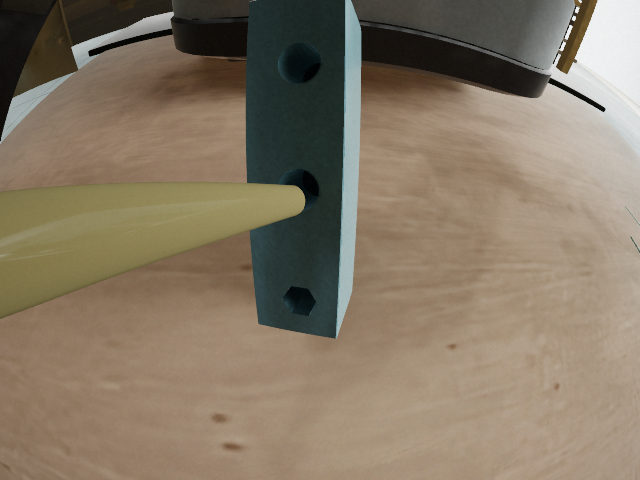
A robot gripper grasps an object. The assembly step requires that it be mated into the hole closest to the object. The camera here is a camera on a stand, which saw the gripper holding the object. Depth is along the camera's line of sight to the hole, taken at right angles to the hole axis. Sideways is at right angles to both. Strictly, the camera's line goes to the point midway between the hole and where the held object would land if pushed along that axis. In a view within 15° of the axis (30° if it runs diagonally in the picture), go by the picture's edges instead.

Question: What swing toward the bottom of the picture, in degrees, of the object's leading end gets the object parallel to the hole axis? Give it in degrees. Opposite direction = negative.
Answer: -12

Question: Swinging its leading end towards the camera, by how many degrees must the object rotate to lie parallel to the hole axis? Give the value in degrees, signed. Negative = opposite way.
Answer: -6

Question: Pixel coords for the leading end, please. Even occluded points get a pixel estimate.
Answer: x=291, y=200

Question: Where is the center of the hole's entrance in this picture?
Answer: x=297, y=190

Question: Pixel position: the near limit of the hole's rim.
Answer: x=316, y=180

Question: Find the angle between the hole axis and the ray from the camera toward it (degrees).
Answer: 21

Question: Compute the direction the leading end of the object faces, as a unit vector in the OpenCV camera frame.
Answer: [0.43, -0.18, 0.88]

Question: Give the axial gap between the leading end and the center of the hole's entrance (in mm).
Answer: 6.1

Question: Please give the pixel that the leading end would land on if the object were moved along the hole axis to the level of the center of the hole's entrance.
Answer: x=298, y=196

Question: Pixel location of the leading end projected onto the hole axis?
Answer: x=290, y=193
